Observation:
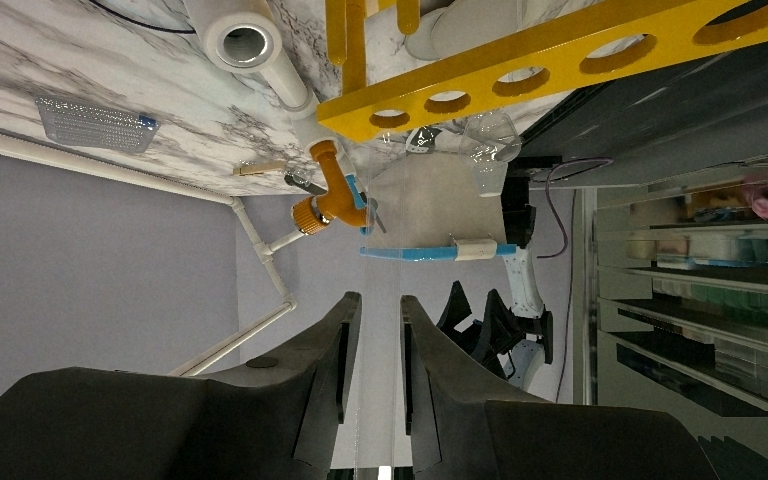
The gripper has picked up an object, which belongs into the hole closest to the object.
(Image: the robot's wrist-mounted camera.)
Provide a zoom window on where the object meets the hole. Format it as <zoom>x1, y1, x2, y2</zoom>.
<zoom>330, 70, 530, 270</zoom>
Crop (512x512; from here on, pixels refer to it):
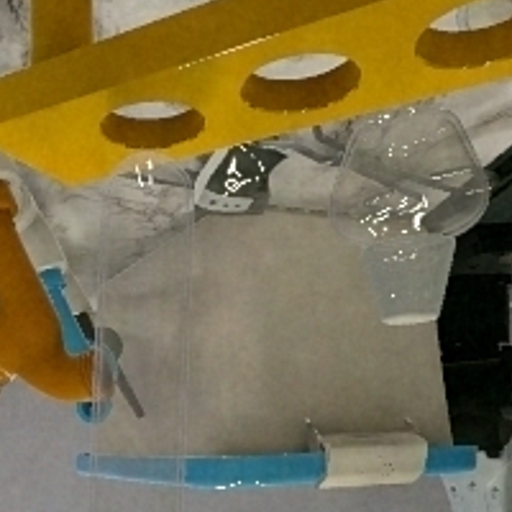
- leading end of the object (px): (150, 157)
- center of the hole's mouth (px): (152, 127)
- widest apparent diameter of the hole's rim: 104 px
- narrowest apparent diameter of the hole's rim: 46 px
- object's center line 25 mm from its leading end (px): (145, 271)
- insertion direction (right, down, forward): [-0.03, -1.00, 0.01]
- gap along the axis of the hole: 6.1 mm
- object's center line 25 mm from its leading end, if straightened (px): (154, 274)

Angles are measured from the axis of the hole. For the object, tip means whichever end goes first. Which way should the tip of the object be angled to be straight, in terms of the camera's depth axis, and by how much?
Toward the camera, 5°

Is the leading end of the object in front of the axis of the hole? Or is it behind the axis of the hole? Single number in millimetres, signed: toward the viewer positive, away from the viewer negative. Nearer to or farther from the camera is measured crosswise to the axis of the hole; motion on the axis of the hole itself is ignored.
-0.6

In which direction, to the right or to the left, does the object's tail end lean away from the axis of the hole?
left

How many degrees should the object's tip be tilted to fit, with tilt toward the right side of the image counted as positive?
-4°
